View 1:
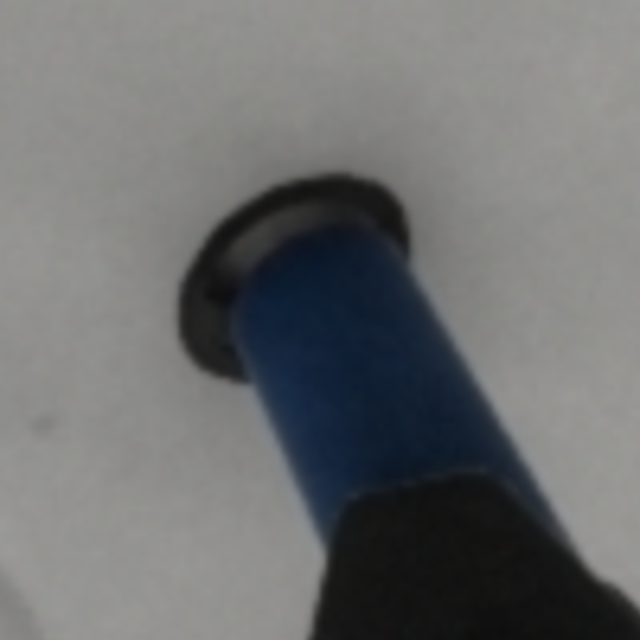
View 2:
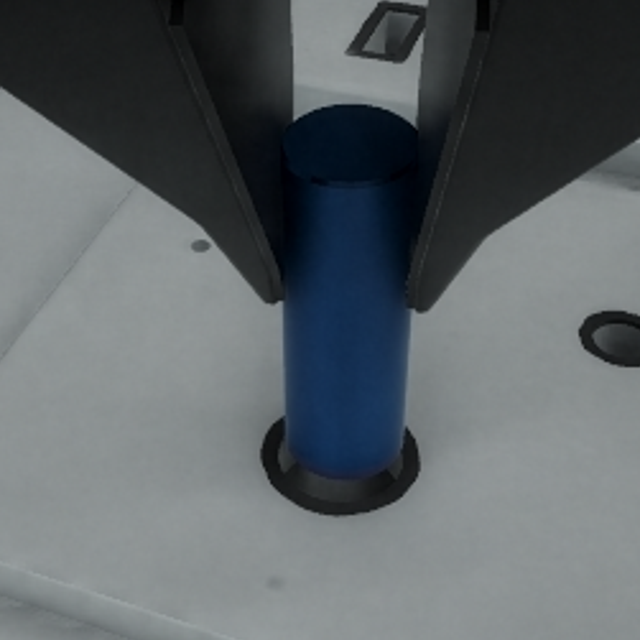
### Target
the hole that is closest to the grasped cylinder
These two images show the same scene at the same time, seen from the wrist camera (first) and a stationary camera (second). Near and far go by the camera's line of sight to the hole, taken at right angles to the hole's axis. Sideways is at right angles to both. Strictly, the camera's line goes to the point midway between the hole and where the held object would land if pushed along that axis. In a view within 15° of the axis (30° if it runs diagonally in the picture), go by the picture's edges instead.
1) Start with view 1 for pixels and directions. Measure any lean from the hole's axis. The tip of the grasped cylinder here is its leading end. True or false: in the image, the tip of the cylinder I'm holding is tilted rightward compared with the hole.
True
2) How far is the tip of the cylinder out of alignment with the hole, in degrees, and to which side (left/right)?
2.7 degrees, right
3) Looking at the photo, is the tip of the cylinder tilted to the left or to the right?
To the right.
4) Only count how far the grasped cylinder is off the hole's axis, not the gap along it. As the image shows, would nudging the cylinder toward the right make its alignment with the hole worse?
Yes
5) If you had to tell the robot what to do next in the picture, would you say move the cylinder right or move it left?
I'd say move it left.
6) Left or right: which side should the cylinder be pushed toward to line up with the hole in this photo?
left
